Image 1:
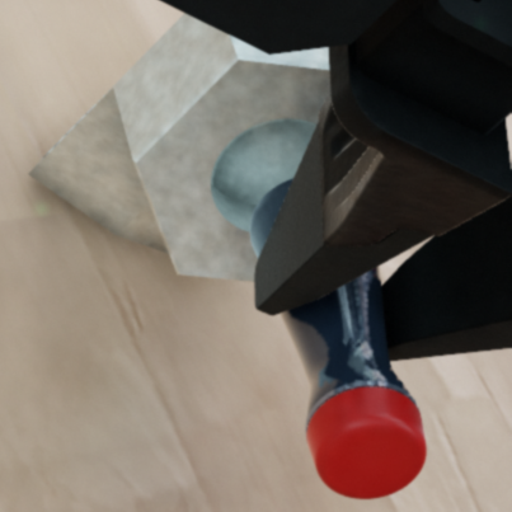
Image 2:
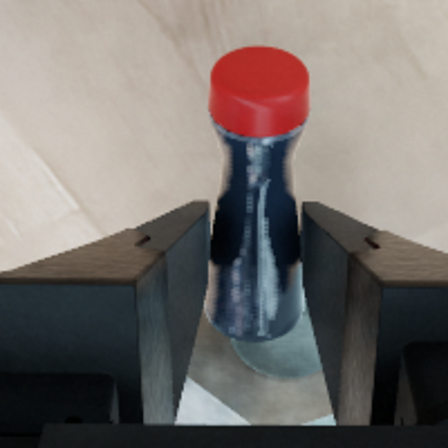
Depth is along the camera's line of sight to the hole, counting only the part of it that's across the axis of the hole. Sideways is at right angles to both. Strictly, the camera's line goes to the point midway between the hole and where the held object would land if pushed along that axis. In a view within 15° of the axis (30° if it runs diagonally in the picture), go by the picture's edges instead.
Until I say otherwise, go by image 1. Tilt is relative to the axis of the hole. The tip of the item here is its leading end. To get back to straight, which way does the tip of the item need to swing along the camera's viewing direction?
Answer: Away from the camera
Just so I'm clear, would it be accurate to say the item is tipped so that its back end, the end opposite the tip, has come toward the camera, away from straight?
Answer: No
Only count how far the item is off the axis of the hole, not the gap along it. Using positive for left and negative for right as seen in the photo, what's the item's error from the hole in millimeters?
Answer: -2.4 mm
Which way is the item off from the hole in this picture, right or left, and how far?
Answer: Right, 2.4 mm
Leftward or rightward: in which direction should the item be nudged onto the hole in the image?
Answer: Leftward
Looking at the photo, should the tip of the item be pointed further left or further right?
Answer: It should be pointed further left.
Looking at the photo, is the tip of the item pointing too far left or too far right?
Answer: It's pointing too far right.
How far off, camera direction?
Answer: 7.4 mm too far from the camera.
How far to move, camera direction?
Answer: 7.4 mm toward the camera.
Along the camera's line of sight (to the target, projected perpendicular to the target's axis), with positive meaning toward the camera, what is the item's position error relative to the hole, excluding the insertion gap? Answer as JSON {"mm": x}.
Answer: {"mm": -7.4}
